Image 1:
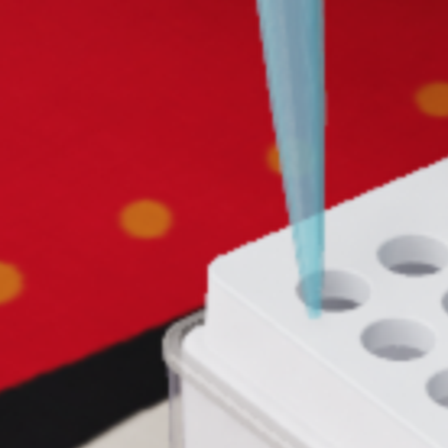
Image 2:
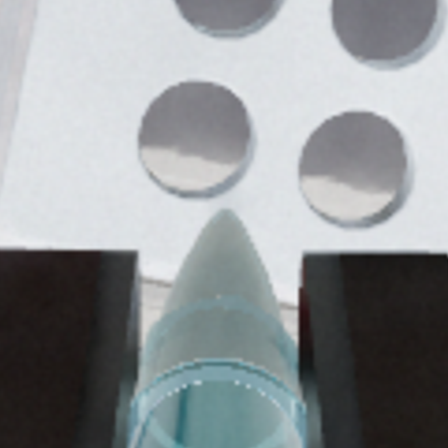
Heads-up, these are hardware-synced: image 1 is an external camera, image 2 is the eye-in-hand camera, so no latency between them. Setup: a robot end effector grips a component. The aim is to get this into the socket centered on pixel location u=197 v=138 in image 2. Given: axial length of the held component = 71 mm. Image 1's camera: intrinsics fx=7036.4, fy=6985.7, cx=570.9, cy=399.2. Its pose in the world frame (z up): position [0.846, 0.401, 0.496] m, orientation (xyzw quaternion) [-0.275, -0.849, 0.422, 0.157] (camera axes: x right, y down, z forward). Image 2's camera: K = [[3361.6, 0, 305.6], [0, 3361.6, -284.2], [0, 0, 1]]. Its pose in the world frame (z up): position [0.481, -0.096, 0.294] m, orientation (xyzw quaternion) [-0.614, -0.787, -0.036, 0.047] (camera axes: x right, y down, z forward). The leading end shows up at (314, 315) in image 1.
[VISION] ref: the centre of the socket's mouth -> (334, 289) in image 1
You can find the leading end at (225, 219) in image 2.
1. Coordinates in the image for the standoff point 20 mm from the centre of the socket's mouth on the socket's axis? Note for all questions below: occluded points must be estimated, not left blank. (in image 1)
(337, 128)

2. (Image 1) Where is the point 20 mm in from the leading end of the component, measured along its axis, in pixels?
(301, 147)

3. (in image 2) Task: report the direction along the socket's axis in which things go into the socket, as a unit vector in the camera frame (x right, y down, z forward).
[-0.12, 0.00, 0.99]

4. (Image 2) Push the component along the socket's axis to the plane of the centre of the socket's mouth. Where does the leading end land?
(224, 218)

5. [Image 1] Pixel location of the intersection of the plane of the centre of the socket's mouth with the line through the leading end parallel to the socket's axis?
(314, 318)

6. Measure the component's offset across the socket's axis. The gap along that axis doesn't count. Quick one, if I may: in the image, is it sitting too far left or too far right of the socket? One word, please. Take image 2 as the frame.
right

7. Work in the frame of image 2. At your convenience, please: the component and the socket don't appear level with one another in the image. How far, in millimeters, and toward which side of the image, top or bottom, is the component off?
Toward the bottom, 5 mm

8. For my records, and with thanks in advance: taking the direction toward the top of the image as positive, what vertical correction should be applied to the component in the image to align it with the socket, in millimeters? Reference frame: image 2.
+5 mm

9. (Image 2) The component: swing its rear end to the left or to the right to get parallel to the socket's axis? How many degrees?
6° right

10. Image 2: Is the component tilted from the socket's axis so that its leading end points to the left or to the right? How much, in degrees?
6° right
